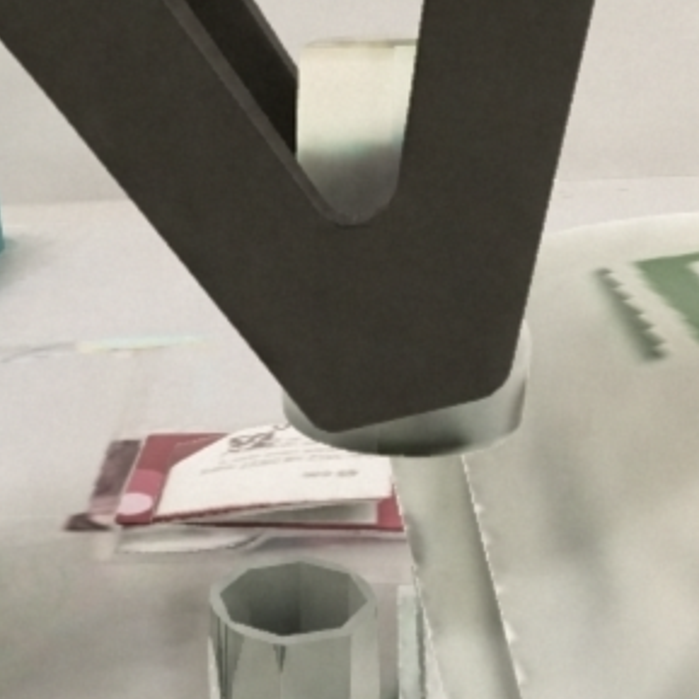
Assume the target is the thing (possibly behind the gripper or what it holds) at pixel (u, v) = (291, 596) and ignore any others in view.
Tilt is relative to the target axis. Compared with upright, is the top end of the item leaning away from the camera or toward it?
away

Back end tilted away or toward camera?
away

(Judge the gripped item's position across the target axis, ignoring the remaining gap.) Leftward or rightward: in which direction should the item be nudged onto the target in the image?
Leftward

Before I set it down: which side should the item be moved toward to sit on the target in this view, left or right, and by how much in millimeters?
Left, 10 millimeters

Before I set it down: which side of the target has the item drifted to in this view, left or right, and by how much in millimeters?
Right, 10 millimeters
